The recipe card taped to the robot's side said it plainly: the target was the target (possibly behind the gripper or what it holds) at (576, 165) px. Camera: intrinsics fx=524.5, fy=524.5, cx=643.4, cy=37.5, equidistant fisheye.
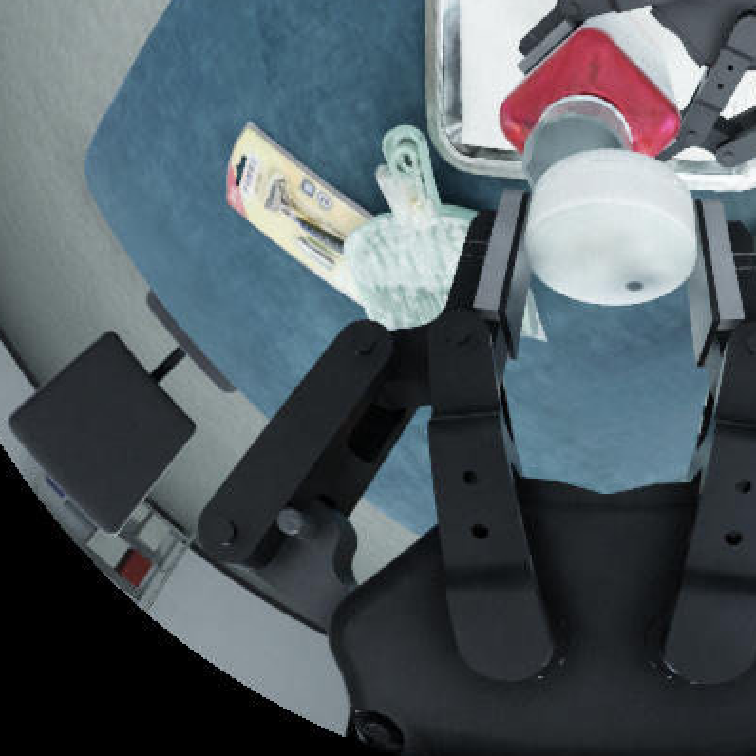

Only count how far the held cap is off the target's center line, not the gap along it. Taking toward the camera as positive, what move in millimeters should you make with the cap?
-4 mm

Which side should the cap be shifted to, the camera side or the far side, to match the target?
The far side, 4 mm.

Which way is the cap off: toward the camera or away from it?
Toward the camera, 4 mm.

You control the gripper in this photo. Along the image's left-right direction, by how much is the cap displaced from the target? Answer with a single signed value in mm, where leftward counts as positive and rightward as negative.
-12 mm

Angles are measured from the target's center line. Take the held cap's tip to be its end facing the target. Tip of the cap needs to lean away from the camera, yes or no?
Yes
